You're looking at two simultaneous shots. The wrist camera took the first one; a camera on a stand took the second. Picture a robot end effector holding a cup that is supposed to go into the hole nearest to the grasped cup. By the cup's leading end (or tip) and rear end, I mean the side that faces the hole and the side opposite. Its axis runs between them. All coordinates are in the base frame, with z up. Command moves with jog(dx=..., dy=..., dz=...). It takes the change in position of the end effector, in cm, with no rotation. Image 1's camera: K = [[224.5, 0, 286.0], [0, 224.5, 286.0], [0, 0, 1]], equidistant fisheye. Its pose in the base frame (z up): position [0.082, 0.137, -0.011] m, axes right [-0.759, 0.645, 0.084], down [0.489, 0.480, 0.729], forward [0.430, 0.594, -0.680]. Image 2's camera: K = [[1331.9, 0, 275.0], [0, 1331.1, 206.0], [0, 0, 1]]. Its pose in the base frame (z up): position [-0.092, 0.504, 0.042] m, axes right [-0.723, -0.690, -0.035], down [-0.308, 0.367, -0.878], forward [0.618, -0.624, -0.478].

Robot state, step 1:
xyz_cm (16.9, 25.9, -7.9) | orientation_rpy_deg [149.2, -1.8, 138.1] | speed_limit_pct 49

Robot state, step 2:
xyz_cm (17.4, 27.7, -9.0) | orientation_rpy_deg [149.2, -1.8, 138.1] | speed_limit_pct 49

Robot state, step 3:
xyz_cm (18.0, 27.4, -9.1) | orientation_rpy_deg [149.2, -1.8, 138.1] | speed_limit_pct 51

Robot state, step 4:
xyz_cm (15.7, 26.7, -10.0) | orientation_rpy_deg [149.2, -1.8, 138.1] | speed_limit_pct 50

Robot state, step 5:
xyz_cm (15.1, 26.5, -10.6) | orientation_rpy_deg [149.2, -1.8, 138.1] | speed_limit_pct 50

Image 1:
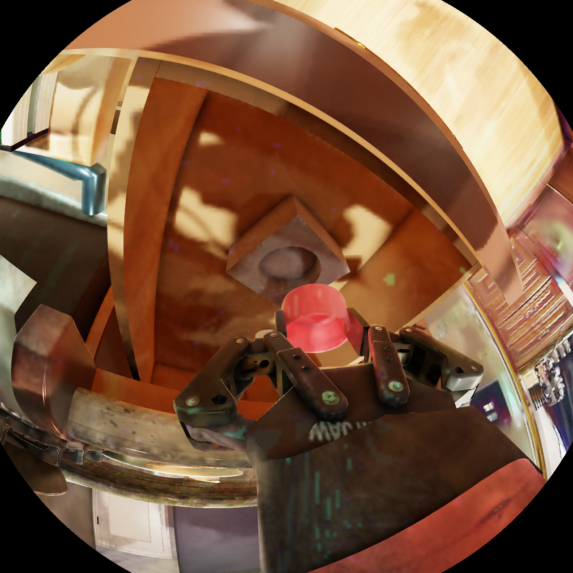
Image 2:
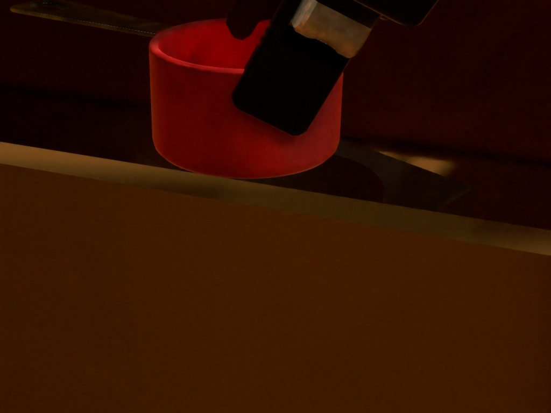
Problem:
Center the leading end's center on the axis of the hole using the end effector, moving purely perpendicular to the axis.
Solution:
jog(dx=0.4, dy=-2.3, dz=0.0)
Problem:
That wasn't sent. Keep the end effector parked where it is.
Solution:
jog(dx=0.0, dy=0.0, dz=0.0)
